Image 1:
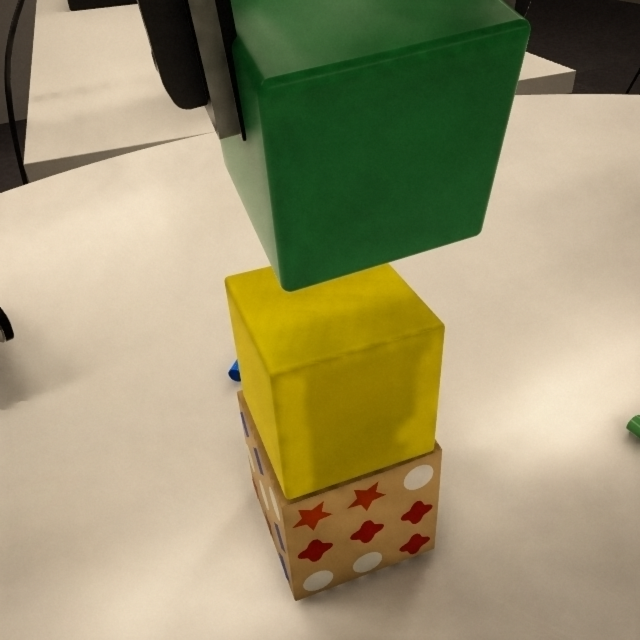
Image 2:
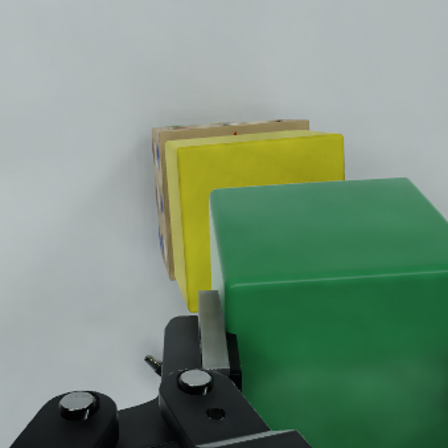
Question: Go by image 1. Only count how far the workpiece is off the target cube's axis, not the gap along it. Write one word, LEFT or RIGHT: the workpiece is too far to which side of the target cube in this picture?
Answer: RIGHT

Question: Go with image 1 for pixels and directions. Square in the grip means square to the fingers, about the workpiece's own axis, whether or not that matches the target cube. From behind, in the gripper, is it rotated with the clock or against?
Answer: against

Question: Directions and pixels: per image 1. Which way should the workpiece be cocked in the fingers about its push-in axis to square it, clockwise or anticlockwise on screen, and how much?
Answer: clockwise, 2°

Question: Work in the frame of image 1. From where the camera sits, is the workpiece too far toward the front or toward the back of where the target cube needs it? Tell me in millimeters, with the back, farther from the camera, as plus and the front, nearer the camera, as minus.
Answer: -5.5 mm

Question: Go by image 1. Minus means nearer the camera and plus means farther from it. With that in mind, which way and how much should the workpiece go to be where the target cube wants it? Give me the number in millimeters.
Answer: +5.5 mm

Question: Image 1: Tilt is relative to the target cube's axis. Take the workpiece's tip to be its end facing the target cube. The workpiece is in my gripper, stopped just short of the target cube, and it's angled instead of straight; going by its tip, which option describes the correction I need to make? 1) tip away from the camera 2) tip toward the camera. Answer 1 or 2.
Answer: 2

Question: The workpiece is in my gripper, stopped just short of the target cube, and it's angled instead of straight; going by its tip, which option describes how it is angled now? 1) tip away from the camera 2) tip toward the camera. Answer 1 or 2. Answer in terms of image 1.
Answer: 1
